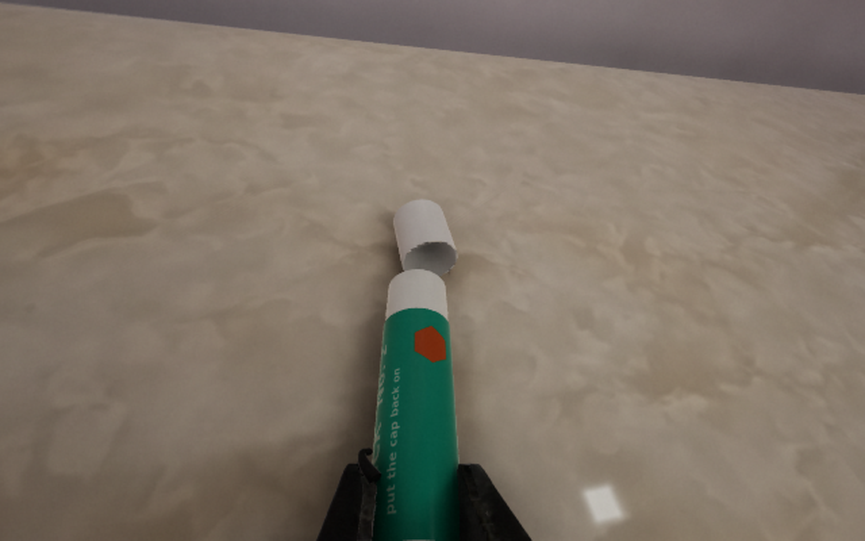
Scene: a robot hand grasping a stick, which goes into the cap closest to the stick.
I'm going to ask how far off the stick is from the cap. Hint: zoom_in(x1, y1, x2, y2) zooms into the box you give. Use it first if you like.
zoom_in(240, 140, 620, 520)
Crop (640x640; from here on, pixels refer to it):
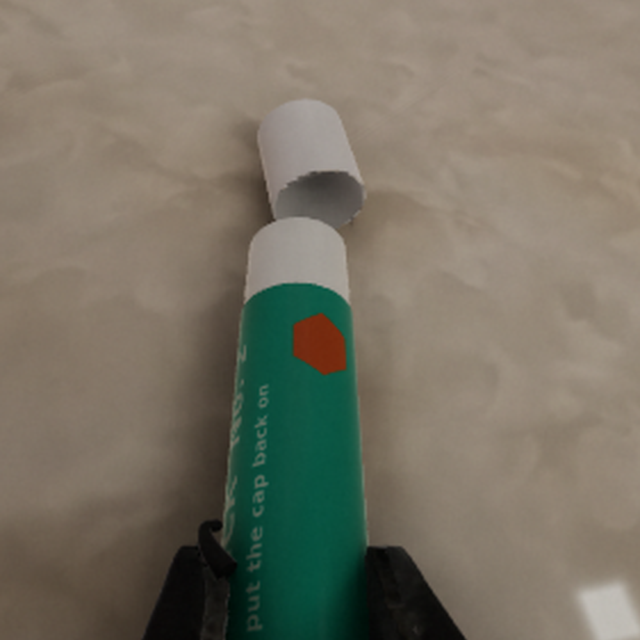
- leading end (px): [297, 250]
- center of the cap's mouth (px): [319, 203]
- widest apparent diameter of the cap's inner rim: 91 px
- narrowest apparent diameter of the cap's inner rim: 59 px
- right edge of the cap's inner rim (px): [363, 192]
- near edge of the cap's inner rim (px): [312, 173]
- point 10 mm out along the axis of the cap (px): [330, 241]
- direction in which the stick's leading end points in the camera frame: [-0.02, -0.69, 0.72]

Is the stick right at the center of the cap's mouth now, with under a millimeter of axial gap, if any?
no
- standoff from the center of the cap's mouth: 12.8 mm
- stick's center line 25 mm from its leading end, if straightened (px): [325, 370]
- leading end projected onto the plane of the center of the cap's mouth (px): [285, 200]

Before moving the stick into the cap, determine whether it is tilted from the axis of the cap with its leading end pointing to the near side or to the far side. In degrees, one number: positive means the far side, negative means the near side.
7.6

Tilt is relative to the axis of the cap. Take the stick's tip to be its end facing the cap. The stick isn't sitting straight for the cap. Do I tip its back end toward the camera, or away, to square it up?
Away

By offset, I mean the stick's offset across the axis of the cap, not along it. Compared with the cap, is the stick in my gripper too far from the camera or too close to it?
It's too close to the camera.

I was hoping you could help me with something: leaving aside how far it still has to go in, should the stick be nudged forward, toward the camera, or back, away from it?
back
